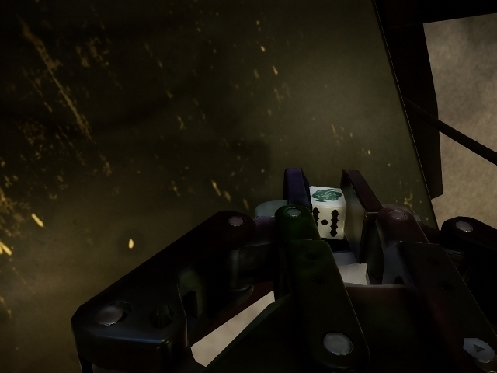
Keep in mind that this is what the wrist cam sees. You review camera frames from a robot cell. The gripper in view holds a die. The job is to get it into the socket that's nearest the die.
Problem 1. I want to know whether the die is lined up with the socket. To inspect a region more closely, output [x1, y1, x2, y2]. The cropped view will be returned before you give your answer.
[270, 170, 370, 270]
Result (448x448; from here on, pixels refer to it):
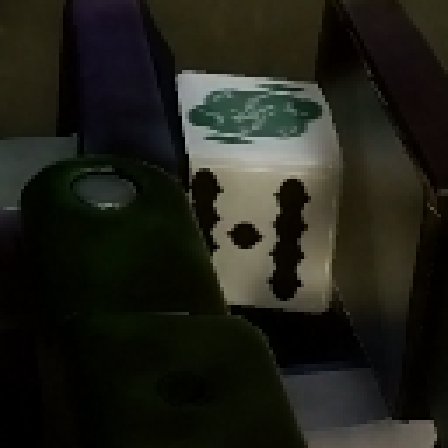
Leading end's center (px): (244, 262)
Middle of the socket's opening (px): (238, 326)
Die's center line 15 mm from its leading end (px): (257, 122)
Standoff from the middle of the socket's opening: 4.6 mm
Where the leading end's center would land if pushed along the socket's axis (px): (241, 307)

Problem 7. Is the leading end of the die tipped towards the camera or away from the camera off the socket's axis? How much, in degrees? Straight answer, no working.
Away, 10°

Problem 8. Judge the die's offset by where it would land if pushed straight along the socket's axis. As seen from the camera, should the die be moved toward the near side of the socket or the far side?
near

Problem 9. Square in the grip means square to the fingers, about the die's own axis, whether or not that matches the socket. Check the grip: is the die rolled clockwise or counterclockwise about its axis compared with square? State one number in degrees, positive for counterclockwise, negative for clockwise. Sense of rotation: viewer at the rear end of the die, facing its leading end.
-11

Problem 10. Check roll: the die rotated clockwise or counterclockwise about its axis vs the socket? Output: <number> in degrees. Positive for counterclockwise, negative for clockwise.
-26
